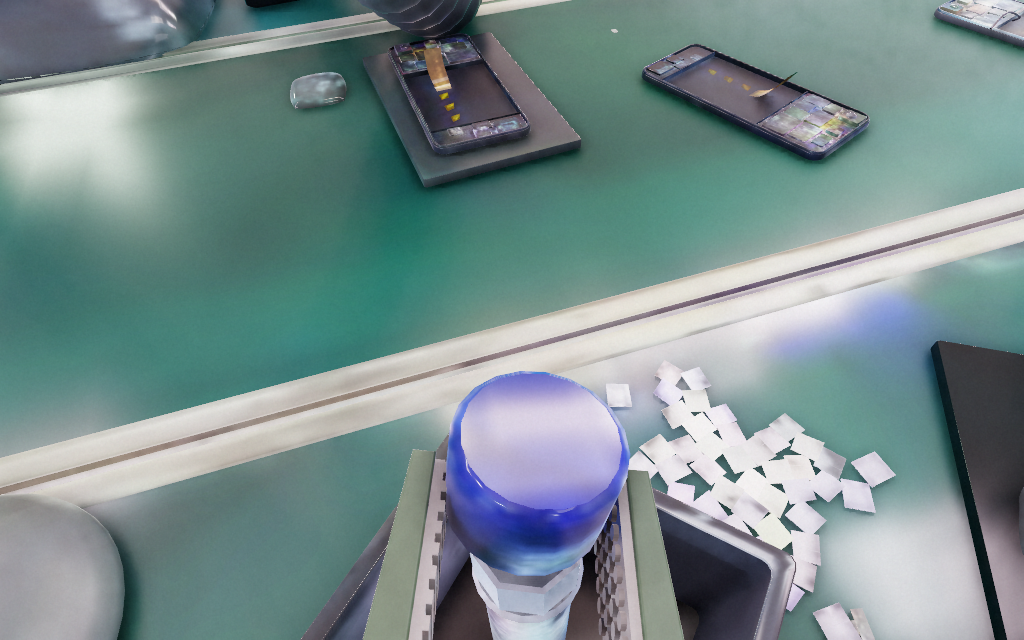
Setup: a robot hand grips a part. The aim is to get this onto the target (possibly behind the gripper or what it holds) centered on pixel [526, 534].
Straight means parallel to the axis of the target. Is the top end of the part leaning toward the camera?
No
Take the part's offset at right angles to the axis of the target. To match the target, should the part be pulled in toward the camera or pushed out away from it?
Pushed out
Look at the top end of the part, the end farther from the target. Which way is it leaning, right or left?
Right
